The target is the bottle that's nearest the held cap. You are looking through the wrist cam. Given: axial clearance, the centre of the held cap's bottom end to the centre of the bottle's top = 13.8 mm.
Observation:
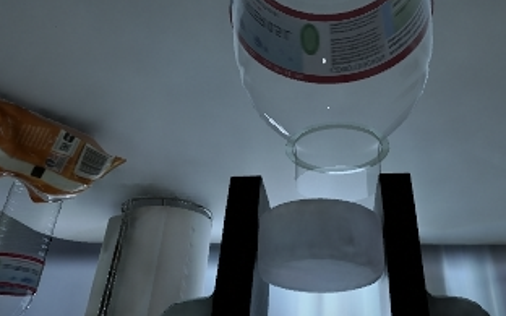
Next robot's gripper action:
Tilt the held cap's back end 4 degrees away from the camera, pivoting on its leading end. Move the held cap 4.4 mm right and 8.4 mm away from the camera. Then guide it straight on.
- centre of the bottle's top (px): (337, 185)
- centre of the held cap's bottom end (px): (320, 225)
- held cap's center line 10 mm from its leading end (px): (320, 269)
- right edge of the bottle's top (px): (382, 185)
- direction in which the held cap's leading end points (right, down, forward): [0.02, -0.83, 0.55]
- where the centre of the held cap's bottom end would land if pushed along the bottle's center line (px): (319, 171)
